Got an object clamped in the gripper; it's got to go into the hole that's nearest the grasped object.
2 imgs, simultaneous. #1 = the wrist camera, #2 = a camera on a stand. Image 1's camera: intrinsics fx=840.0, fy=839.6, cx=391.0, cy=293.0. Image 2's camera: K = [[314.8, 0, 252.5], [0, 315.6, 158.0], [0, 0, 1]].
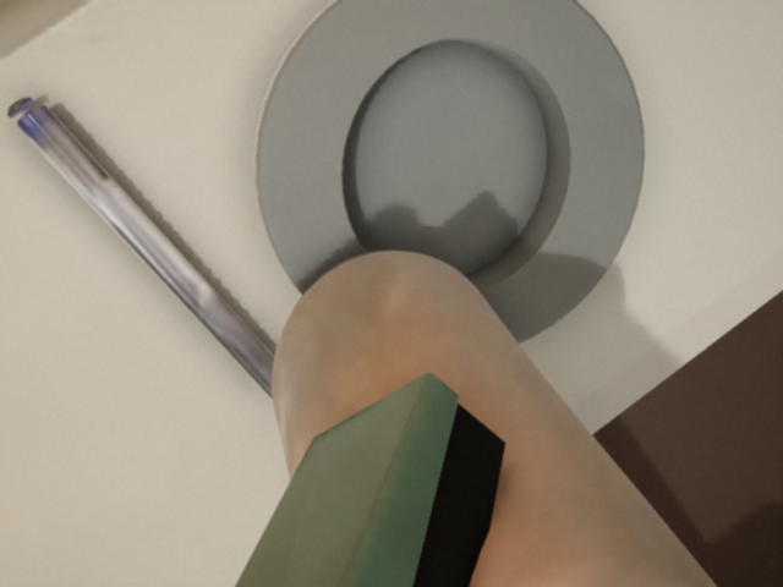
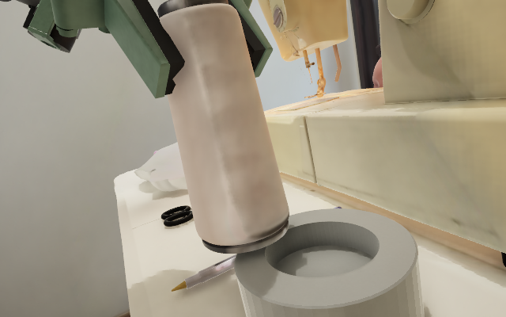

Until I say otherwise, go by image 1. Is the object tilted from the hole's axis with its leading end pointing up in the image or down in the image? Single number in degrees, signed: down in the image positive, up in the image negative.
0
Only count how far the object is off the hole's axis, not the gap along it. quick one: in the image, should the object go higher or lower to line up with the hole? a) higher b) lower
a
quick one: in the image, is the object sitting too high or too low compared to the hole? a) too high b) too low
b
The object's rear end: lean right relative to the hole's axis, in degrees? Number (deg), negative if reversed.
0
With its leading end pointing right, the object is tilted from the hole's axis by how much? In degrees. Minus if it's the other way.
0
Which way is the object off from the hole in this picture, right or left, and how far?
Left, 17.9 mm
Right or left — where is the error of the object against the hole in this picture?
Left
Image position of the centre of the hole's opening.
[458, 171]
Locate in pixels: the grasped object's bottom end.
[382, 361]
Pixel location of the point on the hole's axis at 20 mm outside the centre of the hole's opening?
[483, 183]
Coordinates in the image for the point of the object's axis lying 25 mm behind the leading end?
[402, 402]
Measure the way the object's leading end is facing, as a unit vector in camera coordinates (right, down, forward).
[-0.18, -0.26, 0.95]
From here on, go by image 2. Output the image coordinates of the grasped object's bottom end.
[245, 231]
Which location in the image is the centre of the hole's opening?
[319, 245]
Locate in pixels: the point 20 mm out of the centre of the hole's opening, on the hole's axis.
[313, 209]
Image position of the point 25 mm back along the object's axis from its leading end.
[236, 192]
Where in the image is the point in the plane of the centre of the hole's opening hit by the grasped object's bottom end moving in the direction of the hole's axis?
[246, 236]
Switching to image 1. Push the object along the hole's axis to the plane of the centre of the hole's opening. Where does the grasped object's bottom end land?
[380, 357]
